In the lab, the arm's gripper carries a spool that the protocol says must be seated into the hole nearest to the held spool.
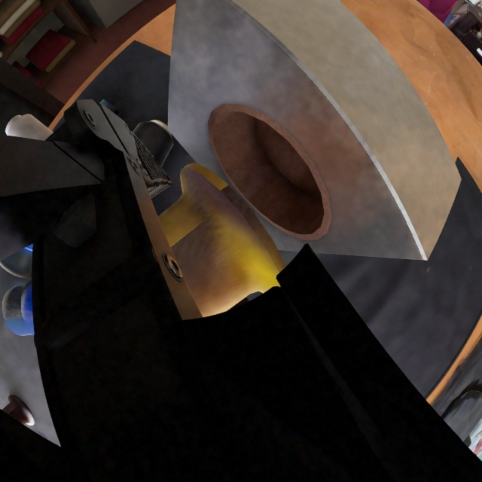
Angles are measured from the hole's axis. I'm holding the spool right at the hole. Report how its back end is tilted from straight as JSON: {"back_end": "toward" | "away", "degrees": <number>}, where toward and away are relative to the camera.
{"back_end": "toward", "degrees": 2}

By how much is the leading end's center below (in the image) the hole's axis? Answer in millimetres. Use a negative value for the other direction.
12

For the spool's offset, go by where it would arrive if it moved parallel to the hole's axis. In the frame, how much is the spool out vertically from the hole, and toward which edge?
12 mm, toward the bottom edge

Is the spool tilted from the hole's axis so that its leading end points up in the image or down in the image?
Down

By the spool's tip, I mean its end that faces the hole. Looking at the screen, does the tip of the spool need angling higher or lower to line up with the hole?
Higher

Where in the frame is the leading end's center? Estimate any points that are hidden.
(233, 232)

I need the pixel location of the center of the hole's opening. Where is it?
(262, 178)

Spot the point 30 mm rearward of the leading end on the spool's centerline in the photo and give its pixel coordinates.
(187, 268)

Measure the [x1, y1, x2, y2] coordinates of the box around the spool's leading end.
[185, 163, 290, 294]

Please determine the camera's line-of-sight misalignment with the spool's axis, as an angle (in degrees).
76°

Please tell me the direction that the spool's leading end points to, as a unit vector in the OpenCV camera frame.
[0.76, -0.60, 0.24]

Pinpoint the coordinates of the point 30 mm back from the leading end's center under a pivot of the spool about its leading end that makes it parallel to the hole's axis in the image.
(190, 271)

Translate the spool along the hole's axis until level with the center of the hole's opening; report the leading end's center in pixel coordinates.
(276, 193)
